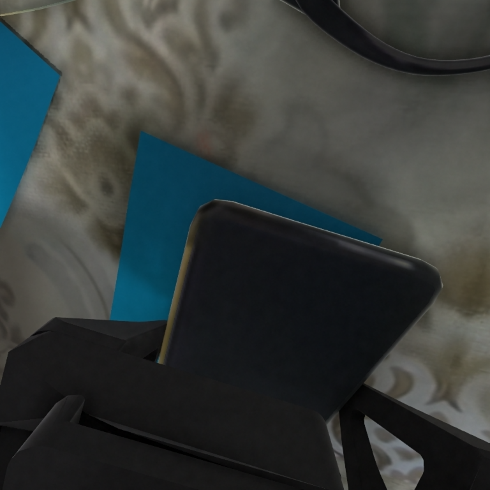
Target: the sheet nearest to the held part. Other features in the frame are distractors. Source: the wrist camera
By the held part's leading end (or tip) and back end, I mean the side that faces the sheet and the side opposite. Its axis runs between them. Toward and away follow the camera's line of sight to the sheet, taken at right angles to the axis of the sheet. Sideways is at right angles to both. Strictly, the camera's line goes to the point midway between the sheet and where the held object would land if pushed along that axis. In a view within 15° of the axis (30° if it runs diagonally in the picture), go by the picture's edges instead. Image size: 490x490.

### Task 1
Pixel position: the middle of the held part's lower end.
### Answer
(252, 374)
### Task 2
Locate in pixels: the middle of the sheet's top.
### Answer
(207, 318)
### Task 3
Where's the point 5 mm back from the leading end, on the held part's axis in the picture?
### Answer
(251, 383)
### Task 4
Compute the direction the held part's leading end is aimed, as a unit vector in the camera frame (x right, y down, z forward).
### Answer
[0.14, -0.55, 0.82]
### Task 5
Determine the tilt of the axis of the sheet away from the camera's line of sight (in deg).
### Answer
44
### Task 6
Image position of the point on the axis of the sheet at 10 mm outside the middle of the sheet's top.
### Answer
(198, 330)
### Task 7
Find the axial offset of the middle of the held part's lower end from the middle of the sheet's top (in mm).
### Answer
13.5
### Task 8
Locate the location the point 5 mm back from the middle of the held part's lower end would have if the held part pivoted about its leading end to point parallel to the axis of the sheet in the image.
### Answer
(249, 382)
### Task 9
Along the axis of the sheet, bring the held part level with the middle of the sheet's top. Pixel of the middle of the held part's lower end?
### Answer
(261, 354)
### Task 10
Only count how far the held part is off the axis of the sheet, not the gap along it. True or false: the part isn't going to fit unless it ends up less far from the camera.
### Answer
True
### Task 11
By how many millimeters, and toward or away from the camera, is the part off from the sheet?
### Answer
2.5 mm away from the camera.
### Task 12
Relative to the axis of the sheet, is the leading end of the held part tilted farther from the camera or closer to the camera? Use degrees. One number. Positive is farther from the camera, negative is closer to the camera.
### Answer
-3
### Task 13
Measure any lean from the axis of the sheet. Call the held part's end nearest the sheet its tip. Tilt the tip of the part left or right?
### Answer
Right
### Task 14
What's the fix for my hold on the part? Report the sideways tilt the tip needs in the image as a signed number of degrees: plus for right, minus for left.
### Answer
13°
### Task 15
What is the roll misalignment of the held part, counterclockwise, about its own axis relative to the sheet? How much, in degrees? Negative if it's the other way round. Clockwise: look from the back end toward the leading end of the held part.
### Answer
1
